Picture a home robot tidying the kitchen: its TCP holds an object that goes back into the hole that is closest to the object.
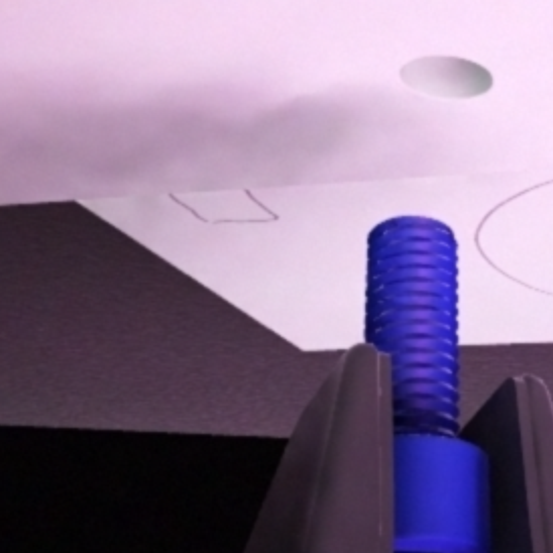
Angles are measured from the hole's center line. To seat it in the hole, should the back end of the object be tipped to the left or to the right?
left
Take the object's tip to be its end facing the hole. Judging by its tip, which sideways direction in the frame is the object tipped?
Left
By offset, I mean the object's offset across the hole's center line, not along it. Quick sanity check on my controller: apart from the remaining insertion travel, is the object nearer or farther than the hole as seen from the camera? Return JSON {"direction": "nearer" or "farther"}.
{"direction": "nearer"}
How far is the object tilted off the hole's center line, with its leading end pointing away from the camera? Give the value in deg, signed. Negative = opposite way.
9
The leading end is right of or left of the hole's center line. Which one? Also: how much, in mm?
2 mm left
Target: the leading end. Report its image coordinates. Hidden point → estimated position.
[412, 238]
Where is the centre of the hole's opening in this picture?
[446, 79]
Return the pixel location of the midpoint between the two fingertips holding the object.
[427, 398]
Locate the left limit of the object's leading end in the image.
[366, 237]
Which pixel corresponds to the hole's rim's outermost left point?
[399, 75]
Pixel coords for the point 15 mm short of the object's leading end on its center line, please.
[410, 400]
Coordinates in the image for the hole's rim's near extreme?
[448, 57]
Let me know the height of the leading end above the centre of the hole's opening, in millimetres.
17
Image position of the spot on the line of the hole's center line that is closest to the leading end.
[430, 248]
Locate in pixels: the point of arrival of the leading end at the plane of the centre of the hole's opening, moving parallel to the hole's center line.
[429, 67]
